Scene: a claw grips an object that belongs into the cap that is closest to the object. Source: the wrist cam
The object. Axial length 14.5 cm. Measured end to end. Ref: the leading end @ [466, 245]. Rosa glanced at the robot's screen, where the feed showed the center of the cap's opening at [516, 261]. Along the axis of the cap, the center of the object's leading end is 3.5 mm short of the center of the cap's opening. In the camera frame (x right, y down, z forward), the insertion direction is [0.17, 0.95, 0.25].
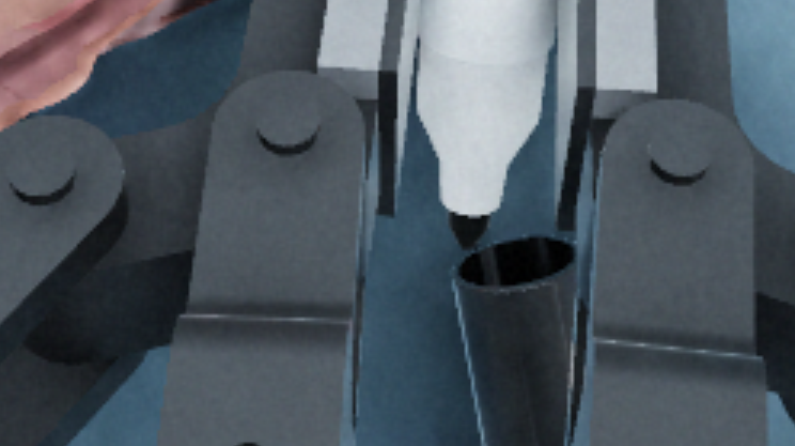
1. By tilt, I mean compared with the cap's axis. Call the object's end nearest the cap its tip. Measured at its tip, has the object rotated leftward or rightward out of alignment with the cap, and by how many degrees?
Leftward, 13.0°
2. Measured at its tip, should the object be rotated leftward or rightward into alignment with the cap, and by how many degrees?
Rightward, 13.0°
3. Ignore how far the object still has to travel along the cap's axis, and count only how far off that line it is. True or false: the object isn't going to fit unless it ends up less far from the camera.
False
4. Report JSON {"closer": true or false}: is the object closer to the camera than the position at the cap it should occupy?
{"closer": true}
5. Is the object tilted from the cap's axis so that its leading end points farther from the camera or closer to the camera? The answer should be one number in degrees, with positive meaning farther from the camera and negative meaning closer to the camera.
14.3
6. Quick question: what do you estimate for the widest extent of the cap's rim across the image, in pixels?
119 px
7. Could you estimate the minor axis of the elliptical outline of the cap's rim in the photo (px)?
44 px
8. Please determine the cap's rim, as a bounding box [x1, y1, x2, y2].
[458, 238, 575, 286]
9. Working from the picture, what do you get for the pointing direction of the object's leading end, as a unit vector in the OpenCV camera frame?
[-0.08, 0.88, 0.47]
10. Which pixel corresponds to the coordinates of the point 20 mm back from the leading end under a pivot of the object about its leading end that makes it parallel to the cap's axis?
[434, 70]
